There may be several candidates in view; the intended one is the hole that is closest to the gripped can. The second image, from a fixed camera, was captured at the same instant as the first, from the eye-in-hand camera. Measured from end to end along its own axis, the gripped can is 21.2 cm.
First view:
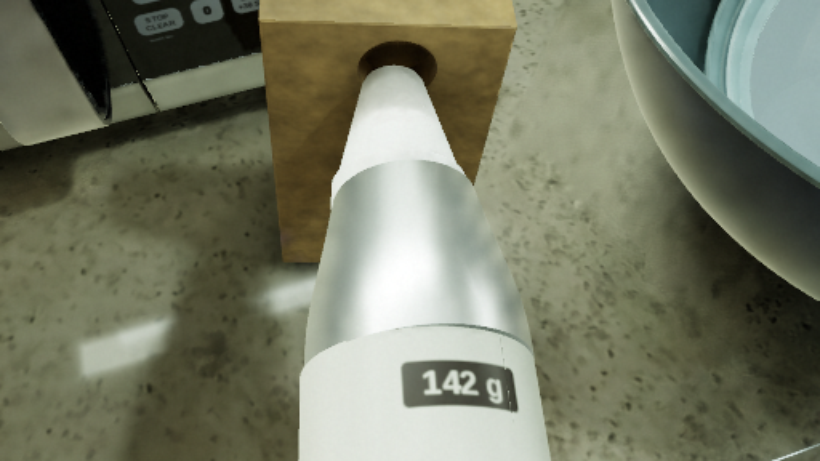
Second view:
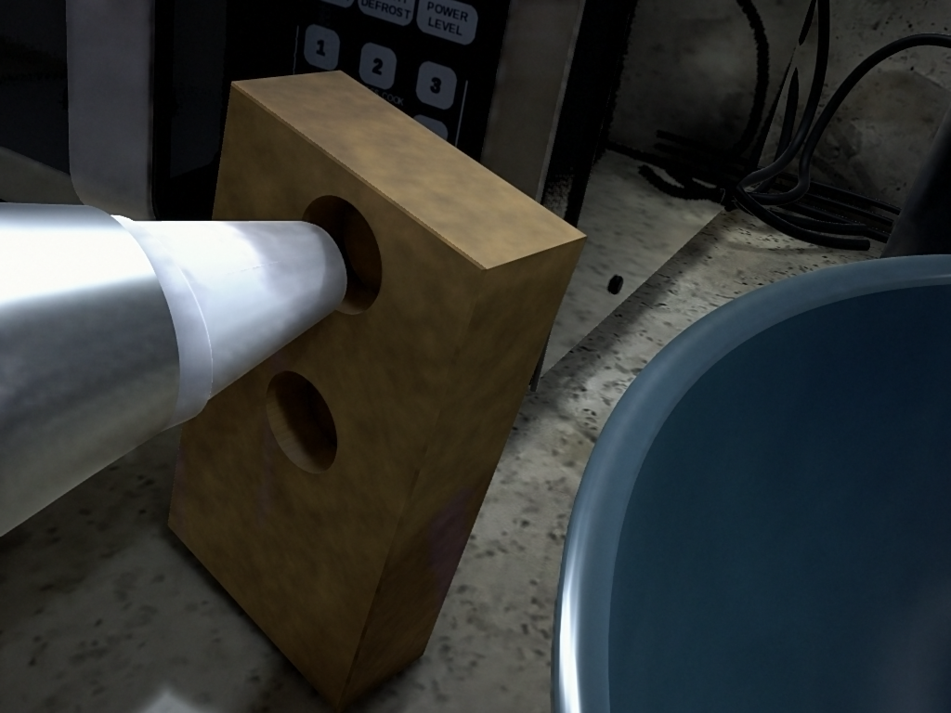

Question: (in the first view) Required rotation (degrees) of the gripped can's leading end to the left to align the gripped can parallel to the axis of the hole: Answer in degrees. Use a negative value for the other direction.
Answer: 0
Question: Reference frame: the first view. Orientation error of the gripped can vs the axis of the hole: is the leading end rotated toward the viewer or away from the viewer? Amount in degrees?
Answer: 0°
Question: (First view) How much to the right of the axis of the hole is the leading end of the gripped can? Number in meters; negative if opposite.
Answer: -0.0017
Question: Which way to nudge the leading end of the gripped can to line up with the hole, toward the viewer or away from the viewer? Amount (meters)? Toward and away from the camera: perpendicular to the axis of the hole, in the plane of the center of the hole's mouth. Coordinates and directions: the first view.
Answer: Toward, 0.0026 m
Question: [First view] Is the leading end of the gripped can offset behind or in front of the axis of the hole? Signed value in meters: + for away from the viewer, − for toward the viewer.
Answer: 0.0026
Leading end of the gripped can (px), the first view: x=392, y=81
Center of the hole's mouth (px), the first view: x=397, y=70
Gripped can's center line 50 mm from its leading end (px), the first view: x=403, y=222
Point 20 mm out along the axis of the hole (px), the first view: x=401, y=121
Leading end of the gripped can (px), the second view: x=323, y=266
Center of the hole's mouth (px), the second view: x=339, y=255
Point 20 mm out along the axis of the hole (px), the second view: x=253, y=278
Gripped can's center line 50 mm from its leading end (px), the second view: x=78, y=335
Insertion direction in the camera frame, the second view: [0.66, -0.28, 0.70]
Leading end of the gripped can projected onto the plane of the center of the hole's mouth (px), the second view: x=331, y=263
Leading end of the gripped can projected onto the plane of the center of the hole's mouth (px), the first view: x=392, y=76
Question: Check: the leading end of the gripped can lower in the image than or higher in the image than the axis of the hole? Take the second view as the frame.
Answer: Lower
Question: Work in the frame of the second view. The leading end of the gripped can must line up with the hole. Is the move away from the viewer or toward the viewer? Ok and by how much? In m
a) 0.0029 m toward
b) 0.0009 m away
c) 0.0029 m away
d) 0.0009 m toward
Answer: a
